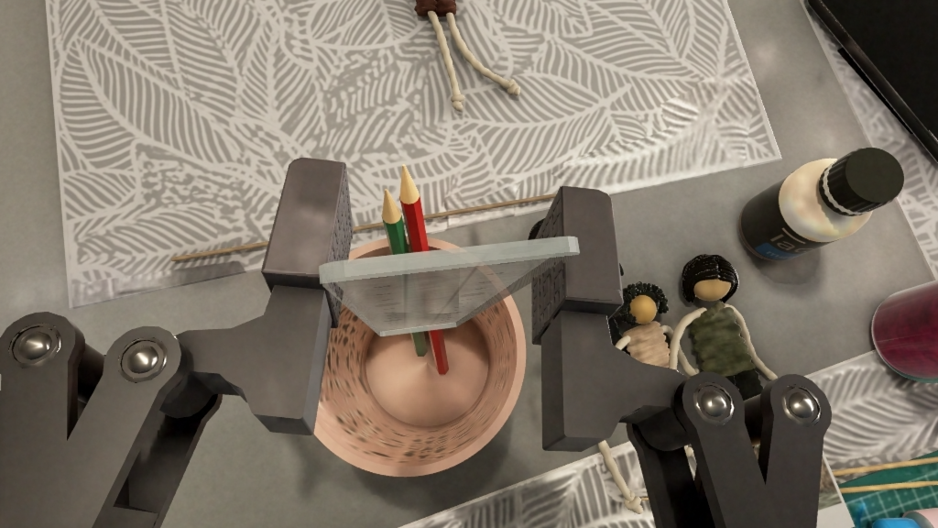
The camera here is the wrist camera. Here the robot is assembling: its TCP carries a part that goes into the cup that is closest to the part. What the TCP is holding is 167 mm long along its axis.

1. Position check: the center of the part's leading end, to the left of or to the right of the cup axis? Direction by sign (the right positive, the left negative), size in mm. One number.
4
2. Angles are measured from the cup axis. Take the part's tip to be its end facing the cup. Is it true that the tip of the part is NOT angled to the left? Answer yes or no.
no
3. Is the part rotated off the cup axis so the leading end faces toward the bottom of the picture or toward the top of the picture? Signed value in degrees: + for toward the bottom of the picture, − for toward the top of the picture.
-3
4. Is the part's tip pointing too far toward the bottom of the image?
No
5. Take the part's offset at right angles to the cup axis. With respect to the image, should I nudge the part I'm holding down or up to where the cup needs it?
down
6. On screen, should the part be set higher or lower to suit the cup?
lower
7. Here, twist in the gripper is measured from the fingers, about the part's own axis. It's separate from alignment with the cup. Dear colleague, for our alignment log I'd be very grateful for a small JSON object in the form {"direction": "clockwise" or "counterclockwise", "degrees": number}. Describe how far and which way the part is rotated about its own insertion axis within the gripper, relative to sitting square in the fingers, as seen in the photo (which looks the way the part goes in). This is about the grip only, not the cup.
{"direction": "counterclockwise", "degrees": 12}
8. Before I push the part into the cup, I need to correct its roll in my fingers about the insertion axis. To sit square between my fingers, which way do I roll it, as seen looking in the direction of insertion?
Clockwise
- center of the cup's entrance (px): (407, 351)
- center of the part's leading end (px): (418, 329)
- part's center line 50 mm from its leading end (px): (422, 321)
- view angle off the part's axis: 3 deg
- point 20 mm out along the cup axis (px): (401, 348)
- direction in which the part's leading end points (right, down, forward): [-0.11, 0.16, 0.98]
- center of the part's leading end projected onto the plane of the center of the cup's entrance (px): (418, 330)
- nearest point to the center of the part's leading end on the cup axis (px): (406, 350)
